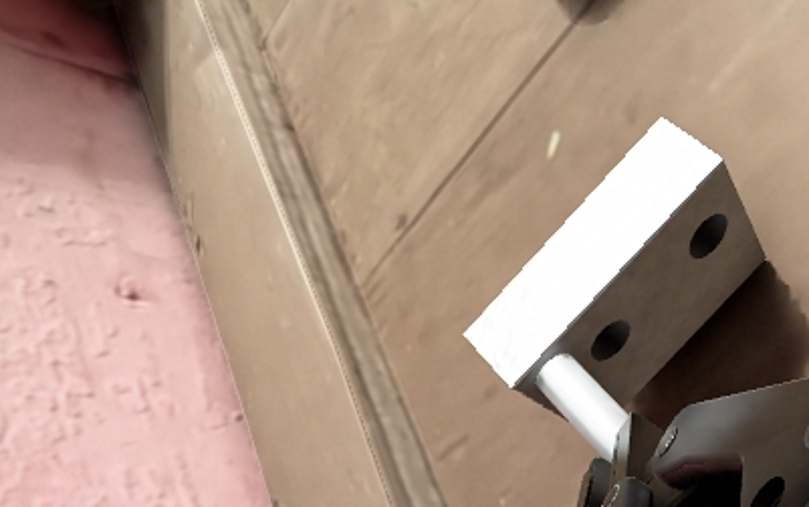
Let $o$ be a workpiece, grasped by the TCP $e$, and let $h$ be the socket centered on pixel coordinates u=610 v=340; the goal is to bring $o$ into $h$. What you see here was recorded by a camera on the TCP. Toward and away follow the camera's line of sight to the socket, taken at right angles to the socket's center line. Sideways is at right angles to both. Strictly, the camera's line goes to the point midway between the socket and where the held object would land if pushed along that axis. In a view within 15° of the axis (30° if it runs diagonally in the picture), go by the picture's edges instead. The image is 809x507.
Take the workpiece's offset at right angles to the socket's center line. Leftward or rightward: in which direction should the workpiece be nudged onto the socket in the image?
Rightward

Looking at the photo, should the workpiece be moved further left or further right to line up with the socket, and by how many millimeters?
Further right, 16.8 mm

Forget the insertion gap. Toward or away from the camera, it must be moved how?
Away from the camera

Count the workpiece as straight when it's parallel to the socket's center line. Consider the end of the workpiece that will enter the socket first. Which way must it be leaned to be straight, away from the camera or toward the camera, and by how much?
Away from the camera, 6°
